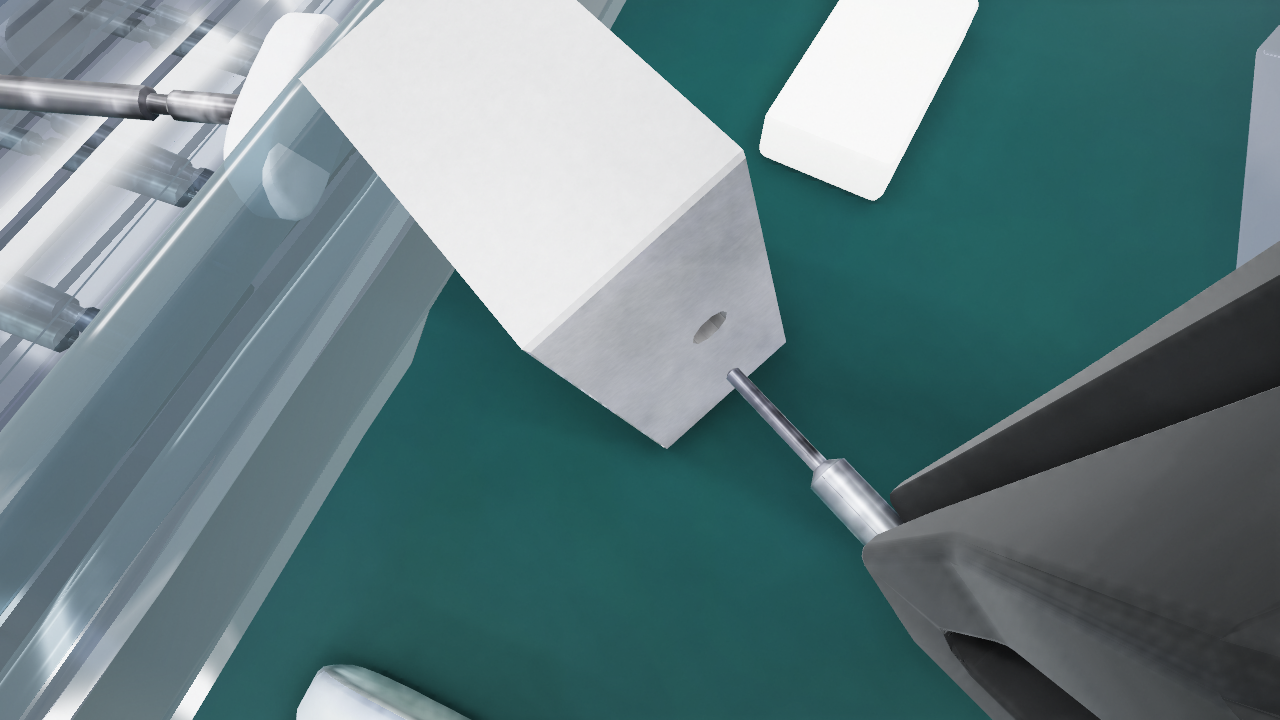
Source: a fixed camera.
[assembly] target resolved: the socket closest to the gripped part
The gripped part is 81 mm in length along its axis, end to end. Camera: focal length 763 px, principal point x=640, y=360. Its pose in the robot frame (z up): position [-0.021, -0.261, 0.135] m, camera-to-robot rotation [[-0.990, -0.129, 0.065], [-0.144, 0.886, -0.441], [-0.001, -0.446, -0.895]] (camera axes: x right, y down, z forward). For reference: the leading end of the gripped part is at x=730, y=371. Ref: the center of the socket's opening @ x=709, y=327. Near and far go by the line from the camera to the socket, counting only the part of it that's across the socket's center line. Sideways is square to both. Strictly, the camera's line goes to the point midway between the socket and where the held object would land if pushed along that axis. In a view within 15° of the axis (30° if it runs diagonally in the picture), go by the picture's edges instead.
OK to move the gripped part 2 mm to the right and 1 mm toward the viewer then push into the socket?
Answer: Yes. It's already straight, so go ahead.
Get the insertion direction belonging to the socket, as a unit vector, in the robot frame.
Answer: [0.73, -0.68, 0.00]
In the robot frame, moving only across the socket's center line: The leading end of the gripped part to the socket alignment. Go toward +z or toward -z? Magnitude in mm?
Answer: +z, 2 mm
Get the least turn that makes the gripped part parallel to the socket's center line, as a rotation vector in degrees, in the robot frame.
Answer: [0, 0, 0]
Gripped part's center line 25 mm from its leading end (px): x=859, y=507
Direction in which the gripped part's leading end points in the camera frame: [-0.62, -0.69, 0.36]
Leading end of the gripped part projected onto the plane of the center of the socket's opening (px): x=700, y=339
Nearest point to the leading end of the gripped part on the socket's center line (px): x=740, y=359
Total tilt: 0.6°
